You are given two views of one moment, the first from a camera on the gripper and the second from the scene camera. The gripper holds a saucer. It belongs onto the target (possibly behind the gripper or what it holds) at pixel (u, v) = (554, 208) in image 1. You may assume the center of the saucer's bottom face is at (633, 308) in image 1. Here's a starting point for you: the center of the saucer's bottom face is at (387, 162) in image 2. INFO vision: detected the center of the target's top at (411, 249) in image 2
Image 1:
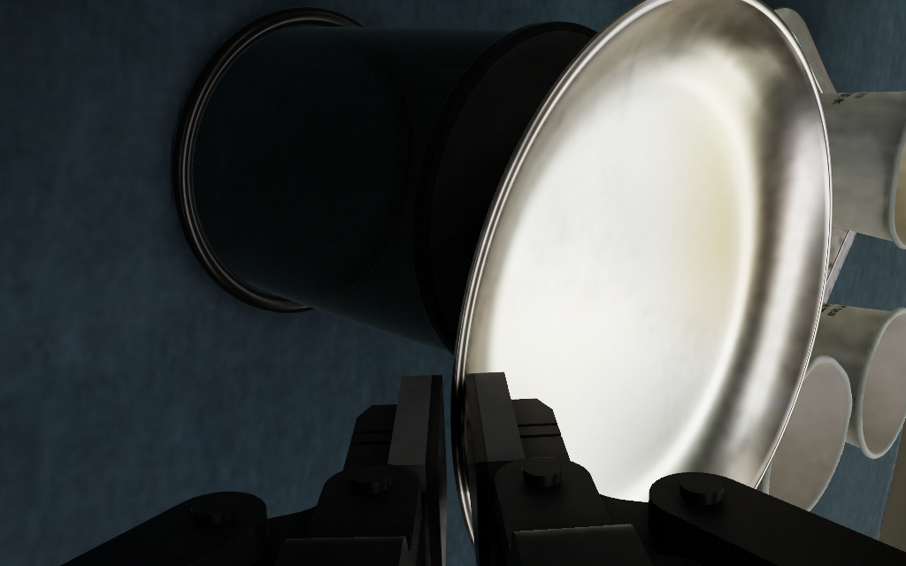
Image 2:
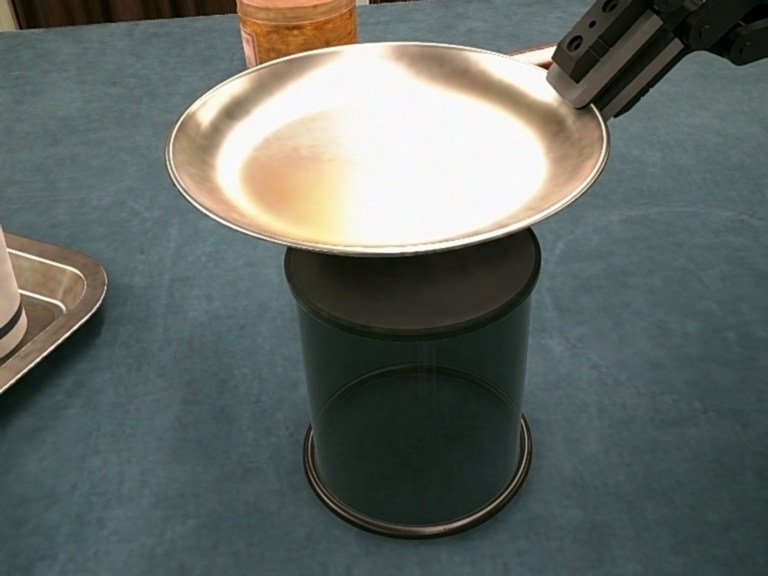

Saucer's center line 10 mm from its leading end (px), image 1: (671, 318)
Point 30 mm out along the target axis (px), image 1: (664, 230)
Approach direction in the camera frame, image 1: [-0.71, -0.21, 0.67]
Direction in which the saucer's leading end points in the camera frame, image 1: [-0.70, -0.21, 0.68]
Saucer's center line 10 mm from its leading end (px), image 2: (386, 135)
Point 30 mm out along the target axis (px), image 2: (409, 169)
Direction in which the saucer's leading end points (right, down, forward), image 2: [0.04, 0.79, 0.61]
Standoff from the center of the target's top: 22.5 mm
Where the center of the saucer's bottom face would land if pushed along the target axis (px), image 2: (390, 219)
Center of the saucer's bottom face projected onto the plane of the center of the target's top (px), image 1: (555, 287)
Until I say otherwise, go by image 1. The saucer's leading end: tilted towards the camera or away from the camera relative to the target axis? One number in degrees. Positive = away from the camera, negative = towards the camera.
+1
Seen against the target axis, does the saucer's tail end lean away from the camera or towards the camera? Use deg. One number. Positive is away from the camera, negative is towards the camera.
-1
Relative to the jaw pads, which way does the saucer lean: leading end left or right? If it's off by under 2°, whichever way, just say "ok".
Left
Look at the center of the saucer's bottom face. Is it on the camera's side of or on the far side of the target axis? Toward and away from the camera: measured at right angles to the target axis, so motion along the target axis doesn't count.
Far side
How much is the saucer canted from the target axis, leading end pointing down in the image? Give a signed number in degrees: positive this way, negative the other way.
0
